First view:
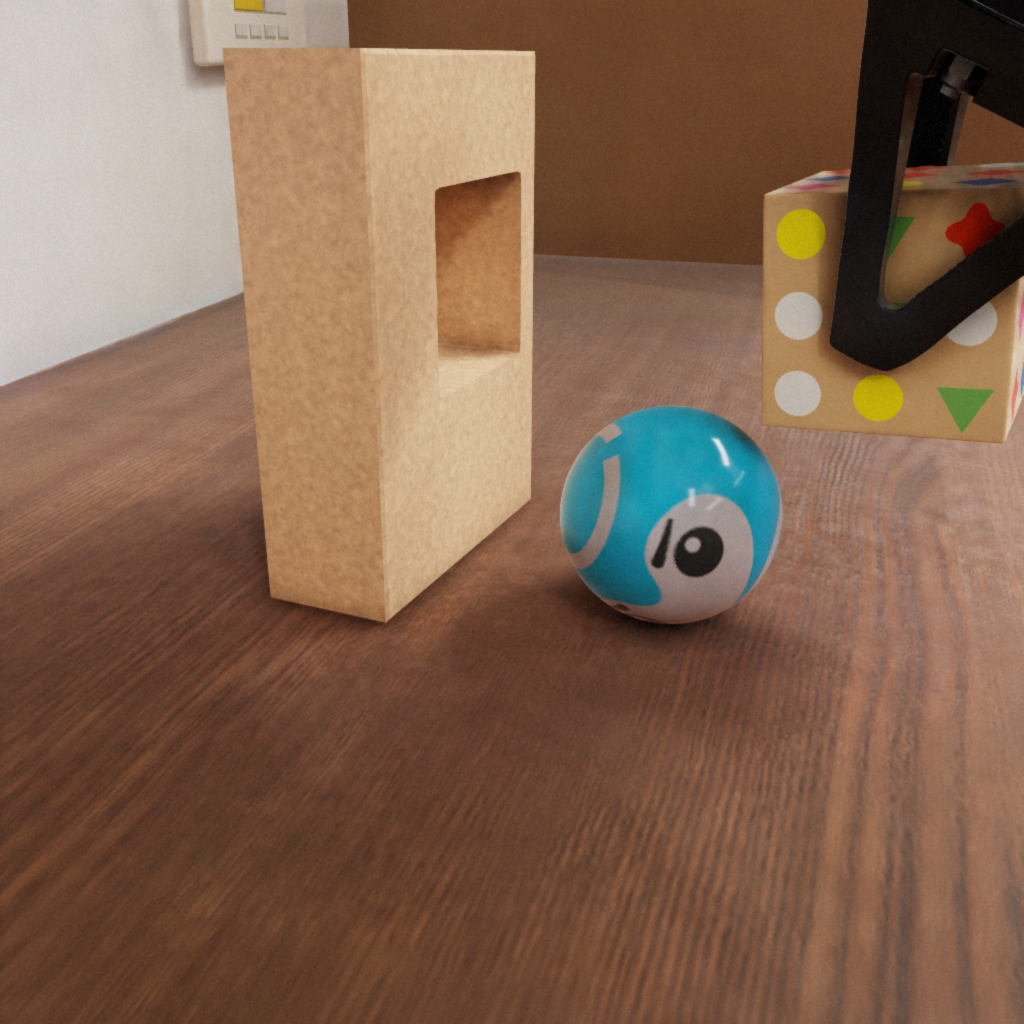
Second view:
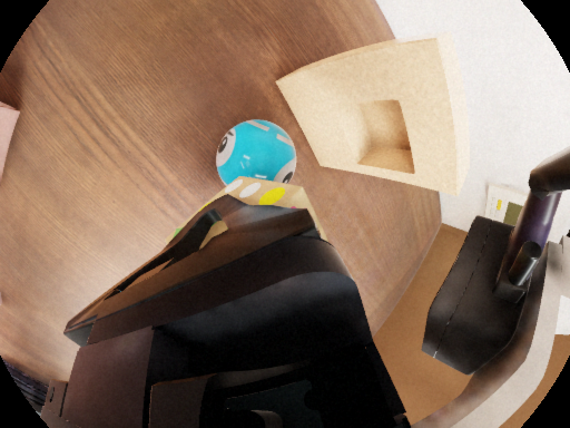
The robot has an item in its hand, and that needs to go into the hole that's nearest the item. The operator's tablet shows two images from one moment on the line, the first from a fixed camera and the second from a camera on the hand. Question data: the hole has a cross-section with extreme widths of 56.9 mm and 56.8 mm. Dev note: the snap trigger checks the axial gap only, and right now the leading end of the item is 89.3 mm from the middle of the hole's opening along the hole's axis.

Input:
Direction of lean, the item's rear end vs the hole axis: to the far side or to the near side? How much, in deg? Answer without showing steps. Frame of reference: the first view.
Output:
near side, 5 deg

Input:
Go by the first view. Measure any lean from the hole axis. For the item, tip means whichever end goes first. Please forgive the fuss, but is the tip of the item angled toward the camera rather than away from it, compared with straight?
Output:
No

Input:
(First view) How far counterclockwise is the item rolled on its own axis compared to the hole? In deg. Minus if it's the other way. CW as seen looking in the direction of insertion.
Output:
1

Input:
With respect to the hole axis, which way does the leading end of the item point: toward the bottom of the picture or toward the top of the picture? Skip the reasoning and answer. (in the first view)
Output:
down

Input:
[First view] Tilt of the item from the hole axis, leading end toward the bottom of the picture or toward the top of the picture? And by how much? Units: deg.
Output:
down, 4 deg

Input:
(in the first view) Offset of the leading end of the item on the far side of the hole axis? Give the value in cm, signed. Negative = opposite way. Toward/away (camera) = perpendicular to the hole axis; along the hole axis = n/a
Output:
-0.41
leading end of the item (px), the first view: [790, 293]
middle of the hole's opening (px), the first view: [481, 280]
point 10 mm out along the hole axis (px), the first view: [513, 283]
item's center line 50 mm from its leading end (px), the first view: [1001, 295]
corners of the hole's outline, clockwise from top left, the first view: [434, 188], [521, 170], [520, 354], [438, 399]
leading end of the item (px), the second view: [289, 221]
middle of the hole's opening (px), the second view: [374, 137]
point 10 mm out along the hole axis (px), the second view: [367, 144]
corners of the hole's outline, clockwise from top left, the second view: [332, 104], [398, 99], [415, 174], [356, 164]
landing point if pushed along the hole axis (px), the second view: [377, 133]
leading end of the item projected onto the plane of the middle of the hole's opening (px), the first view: [476, 267]

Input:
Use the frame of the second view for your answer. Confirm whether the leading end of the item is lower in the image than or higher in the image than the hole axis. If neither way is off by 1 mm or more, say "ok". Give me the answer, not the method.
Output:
ok
